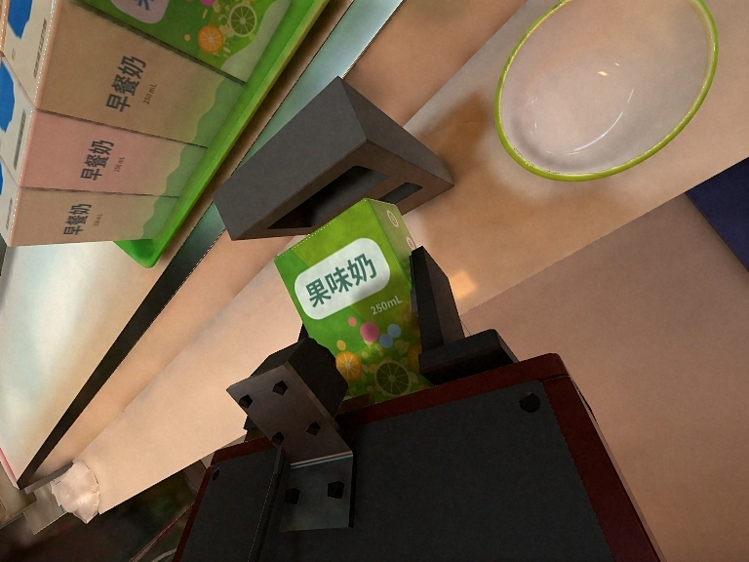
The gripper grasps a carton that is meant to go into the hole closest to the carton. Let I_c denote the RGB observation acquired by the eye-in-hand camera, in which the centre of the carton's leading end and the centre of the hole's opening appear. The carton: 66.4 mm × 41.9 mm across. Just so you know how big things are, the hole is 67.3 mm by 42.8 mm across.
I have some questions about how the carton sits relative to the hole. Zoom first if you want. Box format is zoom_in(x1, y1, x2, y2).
zoom_in(160, 100, 470, 410)
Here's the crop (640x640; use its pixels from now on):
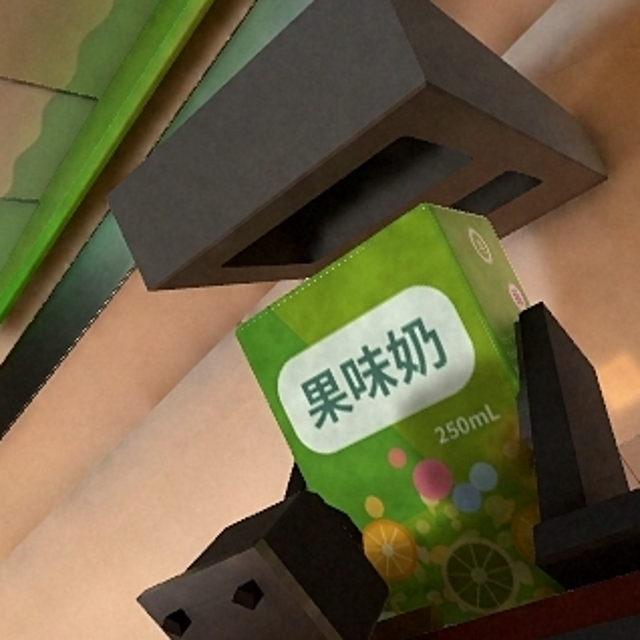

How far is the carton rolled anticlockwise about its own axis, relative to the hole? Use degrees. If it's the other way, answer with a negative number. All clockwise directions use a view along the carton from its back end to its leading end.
-3

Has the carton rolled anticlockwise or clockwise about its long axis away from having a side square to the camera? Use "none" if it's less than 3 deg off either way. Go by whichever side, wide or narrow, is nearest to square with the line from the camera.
anticlockwise

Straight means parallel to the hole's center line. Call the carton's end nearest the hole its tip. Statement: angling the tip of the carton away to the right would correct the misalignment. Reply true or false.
true

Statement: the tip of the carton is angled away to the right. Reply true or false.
false

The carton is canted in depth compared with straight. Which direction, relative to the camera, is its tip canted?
Away from the camera

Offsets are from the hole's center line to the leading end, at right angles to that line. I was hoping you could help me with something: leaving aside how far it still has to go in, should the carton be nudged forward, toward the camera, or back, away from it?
back

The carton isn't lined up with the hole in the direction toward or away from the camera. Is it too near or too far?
Too near
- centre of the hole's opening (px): (349, 212)
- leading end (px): (362, 269)
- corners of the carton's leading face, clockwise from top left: (229, 329), (423, 198), (486, 214), (321, 317)
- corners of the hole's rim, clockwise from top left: (216, 268), (405, 133), (477, 157), (312, 263)
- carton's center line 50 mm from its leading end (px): (442, 434)
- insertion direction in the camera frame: [-0.41, -0.91, 0.00]
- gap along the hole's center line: 17.3 mm
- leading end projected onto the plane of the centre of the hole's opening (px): (335, 212)
